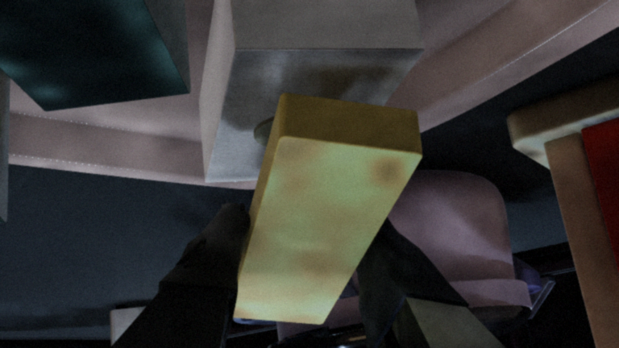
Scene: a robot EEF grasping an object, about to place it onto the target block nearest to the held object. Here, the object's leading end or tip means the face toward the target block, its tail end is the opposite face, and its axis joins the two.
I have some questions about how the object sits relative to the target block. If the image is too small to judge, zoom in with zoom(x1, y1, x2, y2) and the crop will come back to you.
zoom(150, 38, 460, 348)
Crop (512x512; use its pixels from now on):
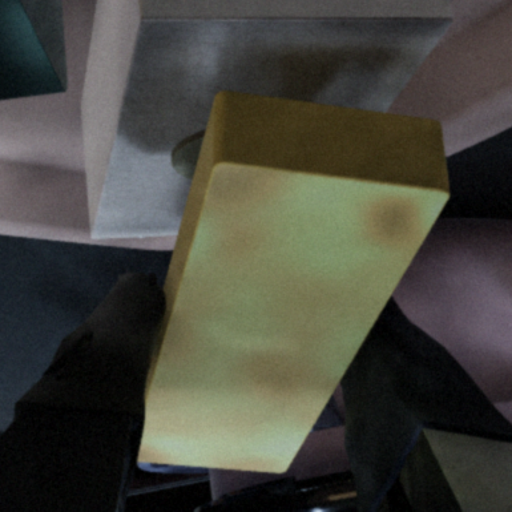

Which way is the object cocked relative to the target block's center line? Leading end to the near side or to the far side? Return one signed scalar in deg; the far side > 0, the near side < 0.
17

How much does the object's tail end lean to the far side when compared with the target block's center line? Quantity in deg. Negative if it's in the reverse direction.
-17

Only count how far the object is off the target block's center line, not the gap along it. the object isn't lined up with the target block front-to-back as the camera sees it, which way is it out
back, away from the camera

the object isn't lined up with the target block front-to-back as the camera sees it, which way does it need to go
forward, toward the camera

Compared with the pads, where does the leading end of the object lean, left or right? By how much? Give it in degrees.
1° left

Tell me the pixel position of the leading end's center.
[257, 289]

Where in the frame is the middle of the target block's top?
[241, 159]

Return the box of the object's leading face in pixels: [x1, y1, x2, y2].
[131, 87, 444, 417]

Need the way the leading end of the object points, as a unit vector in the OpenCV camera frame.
[0.00, -0.82, 0.57]

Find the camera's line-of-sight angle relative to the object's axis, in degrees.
59

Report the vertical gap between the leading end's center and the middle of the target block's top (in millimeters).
18
